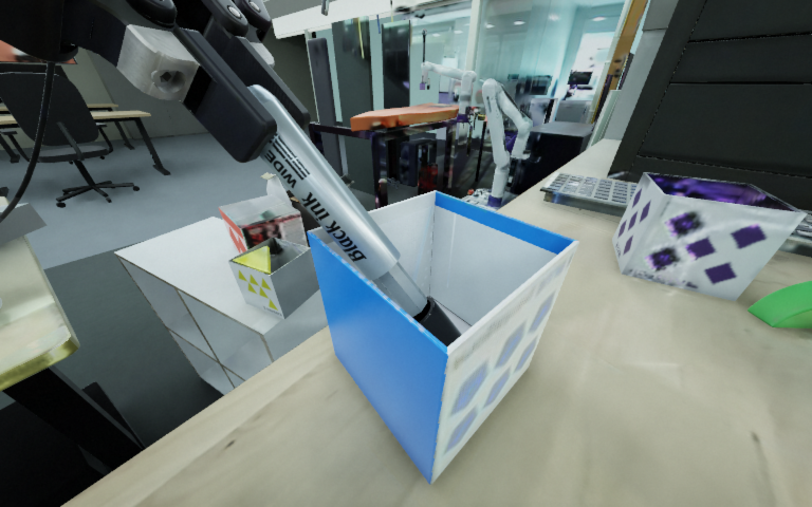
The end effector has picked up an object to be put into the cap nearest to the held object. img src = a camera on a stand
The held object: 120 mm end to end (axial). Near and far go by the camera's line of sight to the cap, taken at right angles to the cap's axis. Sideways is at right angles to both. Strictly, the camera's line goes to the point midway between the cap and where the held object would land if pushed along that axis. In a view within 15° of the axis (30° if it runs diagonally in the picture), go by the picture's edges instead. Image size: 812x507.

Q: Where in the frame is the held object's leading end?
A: [415, 307]

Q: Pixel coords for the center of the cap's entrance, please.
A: [417, 312]

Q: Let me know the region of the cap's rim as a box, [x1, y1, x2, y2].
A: [404, 299, 430, 325]

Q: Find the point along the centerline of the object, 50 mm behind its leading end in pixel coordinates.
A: [355, 235]

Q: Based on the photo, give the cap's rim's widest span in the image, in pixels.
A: 33 px

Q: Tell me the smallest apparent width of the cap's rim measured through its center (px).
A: 17 px

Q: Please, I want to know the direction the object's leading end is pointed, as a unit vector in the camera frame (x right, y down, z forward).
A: [0.58, 0.75, 0.31]

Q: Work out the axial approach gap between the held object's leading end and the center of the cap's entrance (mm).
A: 2 mm

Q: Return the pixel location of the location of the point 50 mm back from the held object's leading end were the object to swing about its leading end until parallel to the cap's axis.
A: [353, 237]

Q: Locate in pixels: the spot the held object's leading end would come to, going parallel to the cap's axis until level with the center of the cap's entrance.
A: [417, 310]

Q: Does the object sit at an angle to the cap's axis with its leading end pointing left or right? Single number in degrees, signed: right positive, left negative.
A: -1

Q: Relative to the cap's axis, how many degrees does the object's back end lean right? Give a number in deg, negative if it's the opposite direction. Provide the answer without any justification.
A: 1

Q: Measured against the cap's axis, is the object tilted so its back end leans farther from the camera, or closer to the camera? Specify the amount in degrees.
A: 0 deg

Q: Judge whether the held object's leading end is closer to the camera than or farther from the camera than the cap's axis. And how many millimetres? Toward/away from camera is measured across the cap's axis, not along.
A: Farther, 1 mm

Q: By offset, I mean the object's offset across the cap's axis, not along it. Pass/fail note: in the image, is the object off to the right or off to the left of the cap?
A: Off to the right

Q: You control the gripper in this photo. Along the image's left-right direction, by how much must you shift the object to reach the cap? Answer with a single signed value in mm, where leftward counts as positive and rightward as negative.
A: +1 mm
